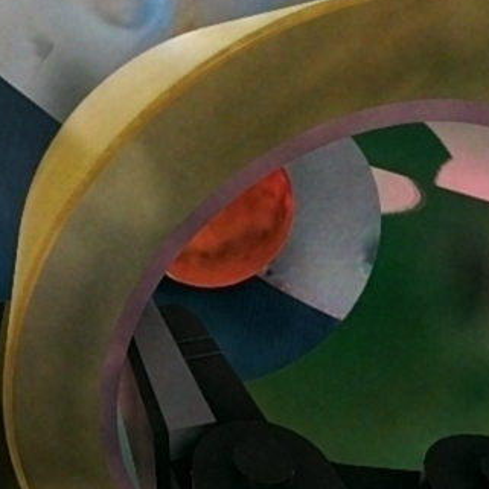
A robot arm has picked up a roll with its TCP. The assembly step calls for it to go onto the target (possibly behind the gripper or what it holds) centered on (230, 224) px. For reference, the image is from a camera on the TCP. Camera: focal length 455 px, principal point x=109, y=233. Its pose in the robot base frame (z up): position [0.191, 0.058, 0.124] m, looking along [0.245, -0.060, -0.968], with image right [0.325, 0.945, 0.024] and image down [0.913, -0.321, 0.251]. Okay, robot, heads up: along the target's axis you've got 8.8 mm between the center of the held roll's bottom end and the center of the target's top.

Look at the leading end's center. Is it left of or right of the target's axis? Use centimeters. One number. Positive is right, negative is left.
-0.04

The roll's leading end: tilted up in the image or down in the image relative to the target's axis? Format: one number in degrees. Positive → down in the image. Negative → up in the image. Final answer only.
-5

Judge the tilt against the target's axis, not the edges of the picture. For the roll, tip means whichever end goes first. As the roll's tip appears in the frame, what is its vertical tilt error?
Tip tilted up

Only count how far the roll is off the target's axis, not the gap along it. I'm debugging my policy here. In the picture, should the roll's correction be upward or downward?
Upward

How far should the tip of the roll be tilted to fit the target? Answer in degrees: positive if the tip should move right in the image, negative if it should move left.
+7°

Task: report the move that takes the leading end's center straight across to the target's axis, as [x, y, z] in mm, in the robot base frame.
[-5.6, 2.4, 0.0]

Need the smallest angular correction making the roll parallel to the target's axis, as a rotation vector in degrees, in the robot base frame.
[5, -7, 0]
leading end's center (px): x=237, y=257
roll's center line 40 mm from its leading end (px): x=340, y=355
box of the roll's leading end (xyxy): [19, 21, 436, 429]
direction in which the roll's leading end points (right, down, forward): [-0.15, -0.34, 0.93]
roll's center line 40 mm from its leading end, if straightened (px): x=313, y=335
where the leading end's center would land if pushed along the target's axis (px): x=227, y=247
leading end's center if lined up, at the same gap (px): x=241, y=233
